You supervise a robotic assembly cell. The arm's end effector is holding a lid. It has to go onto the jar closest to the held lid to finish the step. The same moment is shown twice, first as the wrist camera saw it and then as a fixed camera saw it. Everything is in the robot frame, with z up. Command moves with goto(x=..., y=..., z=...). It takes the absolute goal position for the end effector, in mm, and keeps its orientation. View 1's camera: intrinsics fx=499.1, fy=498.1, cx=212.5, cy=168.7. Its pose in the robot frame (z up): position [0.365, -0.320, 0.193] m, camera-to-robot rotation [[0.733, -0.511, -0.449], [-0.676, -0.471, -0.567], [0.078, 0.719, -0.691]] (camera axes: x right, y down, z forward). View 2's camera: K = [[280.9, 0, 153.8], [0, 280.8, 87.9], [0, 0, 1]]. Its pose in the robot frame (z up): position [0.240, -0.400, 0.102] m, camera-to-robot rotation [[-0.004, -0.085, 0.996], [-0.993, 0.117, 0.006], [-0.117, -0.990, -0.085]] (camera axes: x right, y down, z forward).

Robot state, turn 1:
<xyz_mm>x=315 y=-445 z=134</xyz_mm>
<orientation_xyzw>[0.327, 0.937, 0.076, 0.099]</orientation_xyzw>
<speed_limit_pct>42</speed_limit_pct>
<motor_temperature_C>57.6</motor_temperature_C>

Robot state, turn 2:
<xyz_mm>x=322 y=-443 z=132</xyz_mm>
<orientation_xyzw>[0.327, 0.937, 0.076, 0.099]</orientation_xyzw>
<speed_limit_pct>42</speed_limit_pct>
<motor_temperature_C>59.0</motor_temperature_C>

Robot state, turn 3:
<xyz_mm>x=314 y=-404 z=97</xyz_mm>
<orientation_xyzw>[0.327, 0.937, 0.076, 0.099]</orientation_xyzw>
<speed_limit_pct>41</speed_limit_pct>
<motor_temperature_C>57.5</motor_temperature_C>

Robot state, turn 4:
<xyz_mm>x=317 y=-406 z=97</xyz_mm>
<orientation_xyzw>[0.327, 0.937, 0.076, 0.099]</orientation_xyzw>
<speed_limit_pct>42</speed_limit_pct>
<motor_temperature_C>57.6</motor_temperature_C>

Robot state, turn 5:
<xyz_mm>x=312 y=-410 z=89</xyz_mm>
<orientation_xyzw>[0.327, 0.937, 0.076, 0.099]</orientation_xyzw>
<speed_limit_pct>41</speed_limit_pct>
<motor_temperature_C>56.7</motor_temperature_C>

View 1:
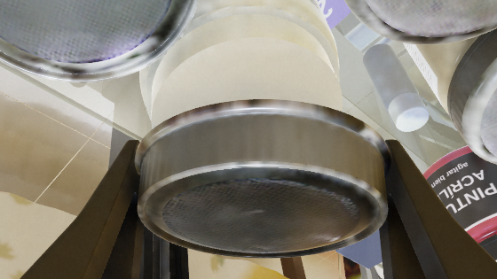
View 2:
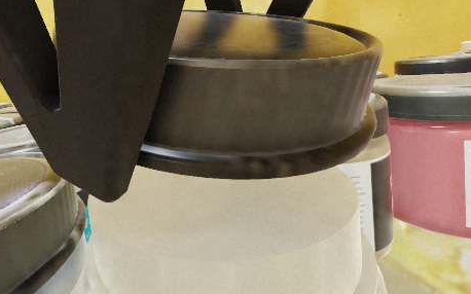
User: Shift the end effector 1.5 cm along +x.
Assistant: goto(x=327, y=-410, z=89)
